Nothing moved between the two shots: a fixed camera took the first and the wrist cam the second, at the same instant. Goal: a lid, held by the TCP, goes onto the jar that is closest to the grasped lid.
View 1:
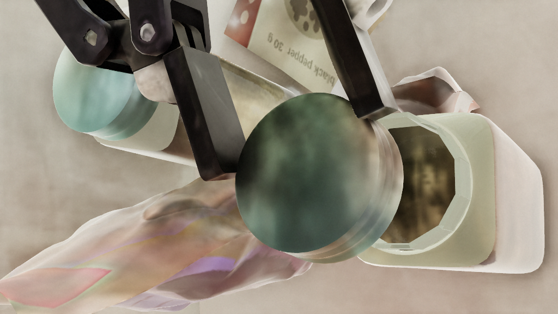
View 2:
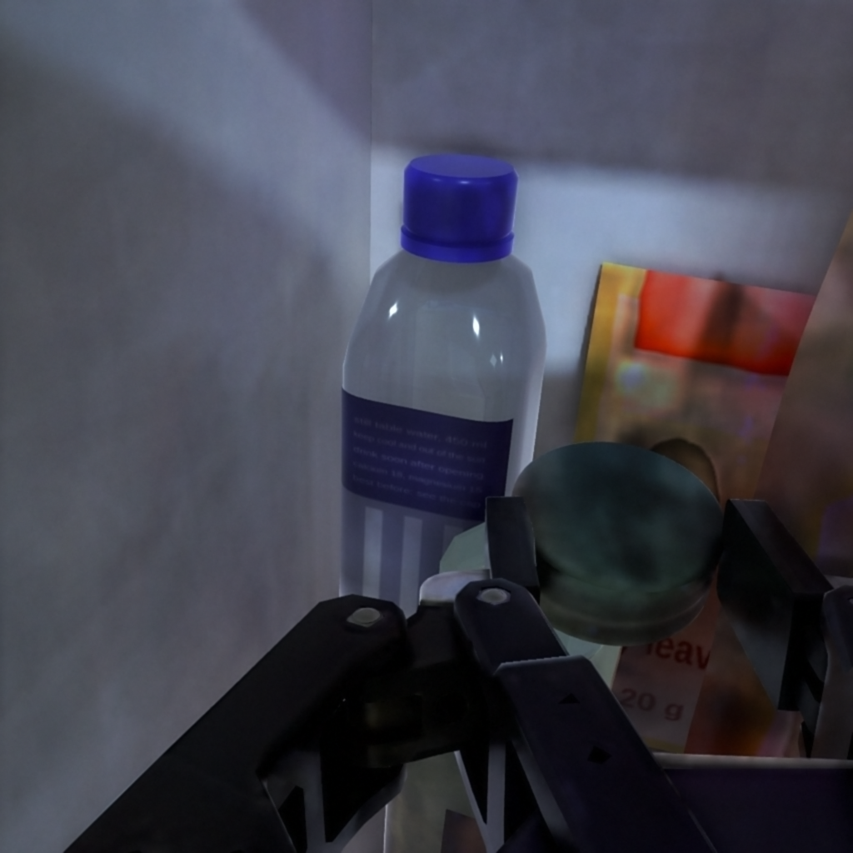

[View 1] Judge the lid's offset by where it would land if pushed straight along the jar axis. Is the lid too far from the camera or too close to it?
Too far from the camera, by 14.6 mm.
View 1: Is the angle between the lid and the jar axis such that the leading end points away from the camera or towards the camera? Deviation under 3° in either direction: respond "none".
towards
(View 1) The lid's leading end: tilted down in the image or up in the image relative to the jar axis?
down
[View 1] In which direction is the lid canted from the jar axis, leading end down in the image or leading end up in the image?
down
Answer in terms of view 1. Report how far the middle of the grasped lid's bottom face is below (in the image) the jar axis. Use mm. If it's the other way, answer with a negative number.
6.7
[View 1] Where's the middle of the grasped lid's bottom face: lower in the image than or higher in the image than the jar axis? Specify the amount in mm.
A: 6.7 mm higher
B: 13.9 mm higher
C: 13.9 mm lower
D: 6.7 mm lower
D
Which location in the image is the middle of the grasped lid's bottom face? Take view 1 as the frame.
x=329, y=184
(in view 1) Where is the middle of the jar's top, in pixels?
x=391, y=179
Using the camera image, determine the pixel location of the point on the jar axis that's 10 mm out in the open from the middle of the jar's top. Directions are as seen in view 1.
x=379, y=175
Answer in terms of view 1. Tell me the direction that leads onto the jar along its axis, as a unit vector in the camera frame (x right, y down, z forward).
[0.49, 0.16, 0.86]
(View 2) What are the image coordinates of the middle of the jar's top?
x=527, y=569
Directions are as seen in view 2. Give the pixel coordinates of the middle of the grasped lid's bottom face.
x=603, y=560
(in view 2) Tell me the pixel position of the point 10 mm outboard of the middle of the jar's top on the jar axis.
x=531, y=533
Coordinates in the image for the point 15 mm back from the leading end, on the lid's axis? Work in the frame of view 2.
x=615, y=510
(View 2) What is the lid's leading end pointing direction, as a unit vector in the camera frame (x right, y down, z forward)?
[-0.03, 0.79, 0.62]
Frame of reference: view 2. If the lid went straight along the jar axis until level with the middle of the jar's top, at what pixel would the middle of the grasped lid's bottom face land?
x=599, y=585
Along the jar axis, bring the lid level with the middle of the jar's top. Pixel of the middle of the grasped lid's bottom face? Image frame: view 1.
x=339, y=187
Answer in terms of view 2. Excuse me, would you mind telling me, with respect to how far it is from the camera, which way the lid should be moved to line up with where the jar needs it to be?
Farther from the camera
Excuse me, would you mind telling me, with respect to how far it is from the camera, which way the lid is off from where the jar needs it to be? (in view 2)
Too near the camera
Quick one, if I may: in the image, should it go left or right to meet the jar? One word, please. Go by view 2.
left
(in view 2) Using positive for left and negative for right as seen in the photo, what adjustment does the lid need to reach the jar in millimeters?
+16.0 mm
